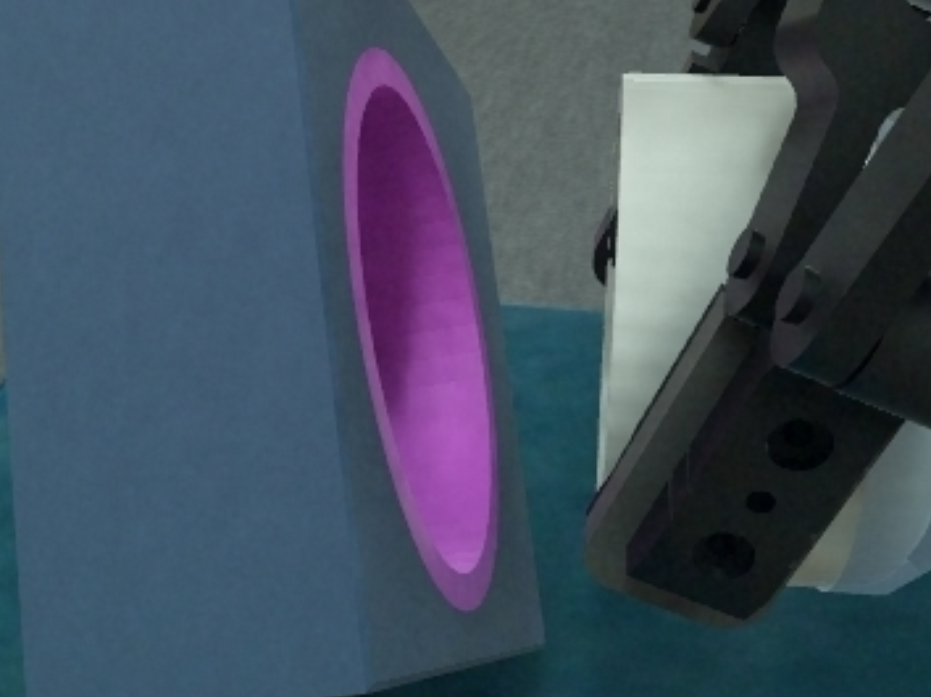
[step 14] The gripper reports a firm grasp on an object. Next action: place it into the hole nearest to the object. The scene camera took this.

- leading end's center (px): (607, 323)
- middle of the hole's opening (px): (432, 327)
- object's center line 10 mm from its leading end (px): (684, 326)
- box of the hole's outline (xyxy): [357, 84, 490, 573]
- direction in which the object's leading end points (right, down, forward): [-0.99, -0.05, 0.13]
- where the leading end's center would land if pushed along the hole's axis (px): (440, 351)
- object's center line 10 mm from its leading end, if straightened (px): (684, 310)

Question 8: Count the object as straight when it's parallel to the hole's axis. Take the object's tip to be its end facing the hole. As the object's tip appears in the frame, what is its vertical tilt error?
Tip tilted up

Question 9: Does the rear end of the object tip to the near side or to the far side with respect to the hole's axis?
far side
